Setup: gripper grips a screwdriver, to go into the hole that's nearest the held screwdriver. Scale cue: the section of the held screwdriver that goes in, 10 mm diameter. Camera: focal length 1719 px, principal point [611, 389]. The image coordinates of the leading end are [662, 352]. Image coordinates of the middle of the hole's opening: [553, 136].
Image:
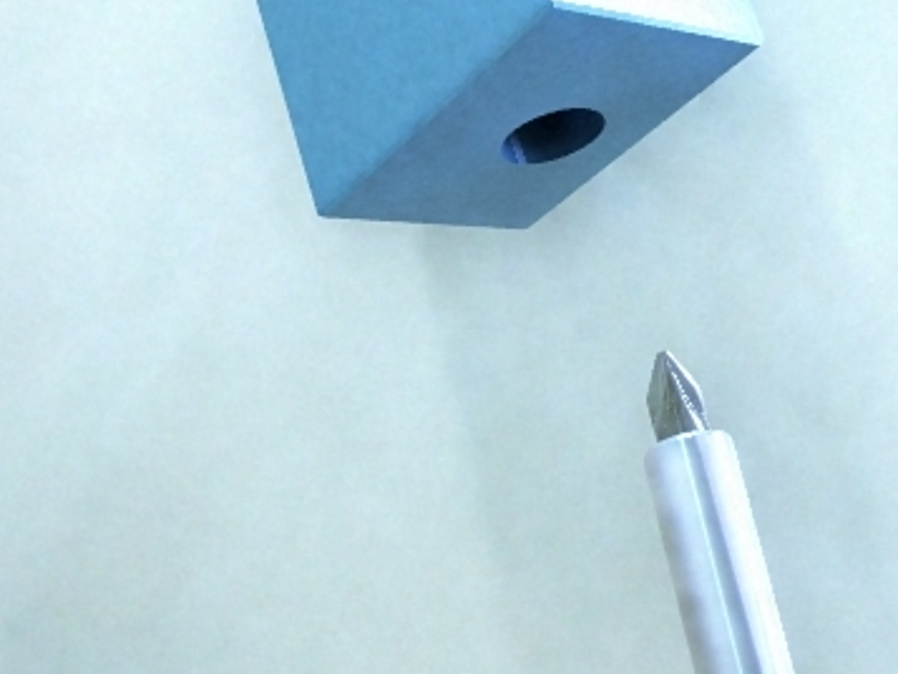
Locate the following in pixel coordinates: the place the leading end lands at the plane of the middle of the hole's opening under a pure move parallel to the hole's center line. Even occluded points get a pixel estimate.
[588, 135]
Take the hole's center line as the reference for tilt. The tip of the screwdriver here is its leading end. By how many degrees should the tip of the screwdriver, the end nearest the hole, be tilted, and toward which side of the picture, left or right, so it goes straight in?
4° to the left
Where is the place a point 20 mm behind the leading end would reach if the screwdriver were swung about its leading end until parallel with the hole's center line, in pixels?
[719, 521]
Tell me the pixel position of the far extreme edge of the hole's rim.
[560, 158]
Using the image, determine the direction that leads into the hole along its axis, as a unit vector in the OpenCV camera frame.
[-0.30, -0.91, 0.28]
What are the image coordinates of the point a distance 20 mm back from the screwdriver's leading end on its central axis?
[705, 523]
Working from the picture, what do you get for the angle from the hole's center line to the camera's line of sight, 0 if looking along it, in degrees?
65
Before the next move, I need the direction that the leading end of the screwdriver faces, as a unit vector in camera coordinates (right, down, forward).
[-0.22, -0.92, 0.31]
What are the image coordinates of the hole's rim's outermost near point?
[544, 114]
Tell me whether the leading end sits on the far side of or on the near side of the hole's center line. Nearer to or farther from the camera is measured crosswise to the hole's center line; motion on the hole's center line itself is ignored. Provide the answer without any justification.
far side
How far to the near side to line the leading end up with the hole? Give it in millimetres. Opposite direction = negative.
2.8
